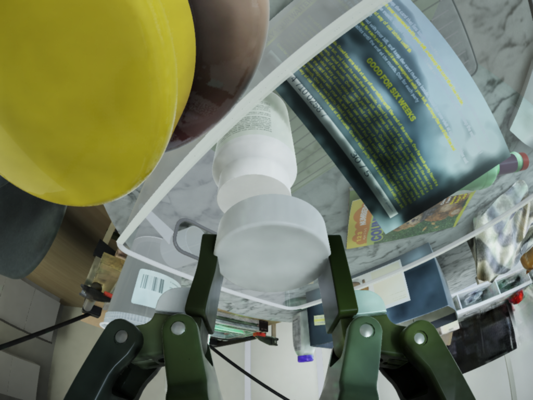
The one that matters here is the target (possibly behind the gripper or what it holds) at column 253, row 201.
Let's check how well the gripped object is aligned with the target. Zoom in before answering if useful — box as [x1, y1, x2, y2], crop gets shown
[140, 80, 350, 290]
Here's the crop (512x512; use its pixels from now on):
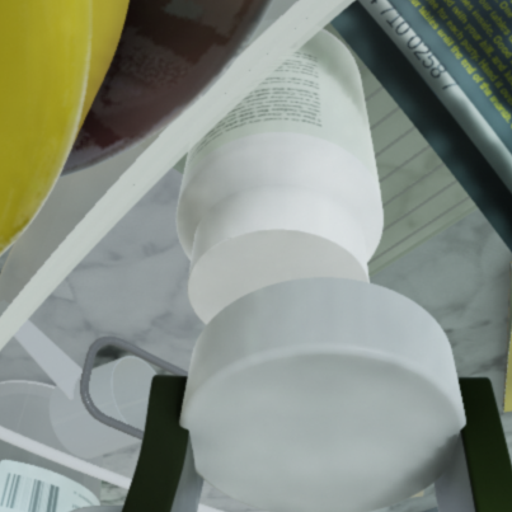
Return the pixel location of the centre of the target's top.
(278, 295)
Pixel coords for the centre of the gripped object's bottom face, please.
(321, 378)
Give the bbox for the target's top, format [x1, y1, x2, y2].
[188, 230, 369, 348]
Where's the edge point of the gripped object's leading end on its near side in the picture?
(325, 275)
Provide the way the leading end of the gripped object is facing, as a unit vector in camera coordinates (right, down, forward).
[0.01, -0.64, 0.77]
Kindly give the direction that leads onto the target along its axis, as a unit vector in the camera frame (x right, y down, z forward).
[-0.02, -0.76, 0.65]
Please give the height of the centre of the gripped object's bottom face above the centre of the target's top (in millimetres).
30.0 mm
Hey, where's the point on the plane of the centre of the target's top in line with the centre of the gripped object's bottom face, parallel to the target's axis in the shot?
(317, 257)
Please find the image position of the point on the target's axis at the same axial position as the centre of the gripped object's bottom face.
(276, 413)
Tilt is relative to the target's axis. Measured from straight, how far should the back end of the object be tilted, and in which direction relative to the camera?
9°, away from the camera
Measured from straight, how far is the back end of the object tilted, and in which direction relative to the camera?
9°, toward the camera
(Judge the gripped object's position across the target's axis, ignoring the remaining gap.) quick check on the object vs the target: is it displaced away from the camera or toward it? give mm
toward the camera, 12.2 mm
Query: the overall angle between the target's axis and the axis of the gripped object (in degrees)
9 degrees
